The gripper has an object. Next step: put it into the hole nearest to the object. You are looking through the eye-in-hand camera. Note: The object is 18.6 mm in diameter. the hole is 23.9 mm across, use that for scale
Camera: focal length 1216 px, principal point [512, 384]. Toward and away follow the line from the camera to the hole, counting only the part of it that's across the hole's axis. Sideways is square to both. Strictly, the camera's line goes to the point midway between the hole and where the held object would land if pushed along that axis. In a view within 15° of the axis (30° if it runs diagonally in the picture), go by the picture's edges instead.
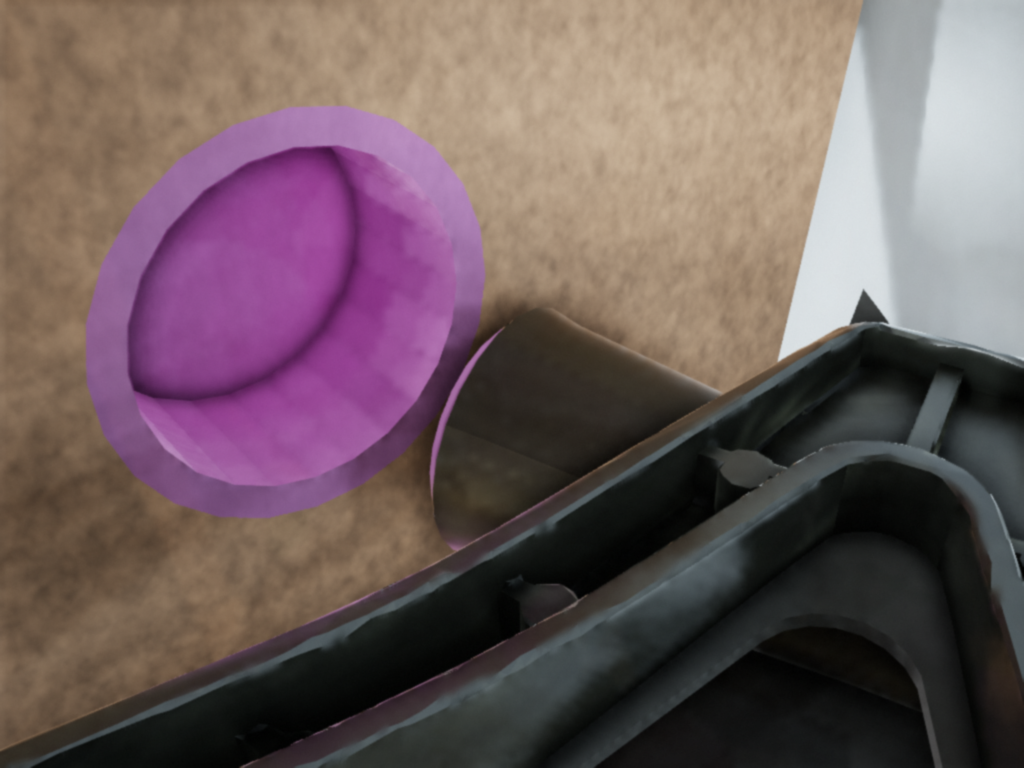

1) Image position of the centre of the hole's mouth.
[305, 324]
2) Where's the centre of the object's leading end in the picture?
[485, 421]
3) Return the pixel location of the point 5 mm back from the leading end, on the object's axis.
[543, 445]
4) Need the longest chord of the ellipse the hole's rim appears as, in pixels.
367 px
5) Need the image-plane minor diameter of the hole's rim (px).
300 px
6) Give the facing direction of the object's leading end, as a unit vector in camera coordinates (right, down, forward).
[-0.84, -0.32, 0.44]
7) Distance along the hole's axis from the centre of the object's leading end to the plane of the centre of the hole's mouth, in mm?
3.9 mm
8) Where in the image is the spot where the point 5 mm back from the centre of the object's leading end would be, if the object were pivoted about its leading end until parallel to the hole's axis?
[526, 451]
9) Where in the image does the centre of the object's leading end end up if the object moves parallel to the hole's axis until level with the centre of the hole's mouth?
[455, 399]
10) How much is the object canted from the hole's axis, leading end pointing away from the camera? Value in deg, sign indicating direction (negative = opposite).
-17
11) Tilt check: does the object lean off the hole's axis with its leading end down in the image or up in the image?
Down
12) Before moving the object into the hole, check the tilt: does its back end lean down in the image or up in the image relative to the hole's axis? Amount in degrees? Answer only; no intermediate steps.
Up, 13 deg
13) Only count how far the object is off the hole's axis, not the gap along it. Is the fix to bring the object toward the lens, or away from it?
Toward the lens, 15.1 mm.
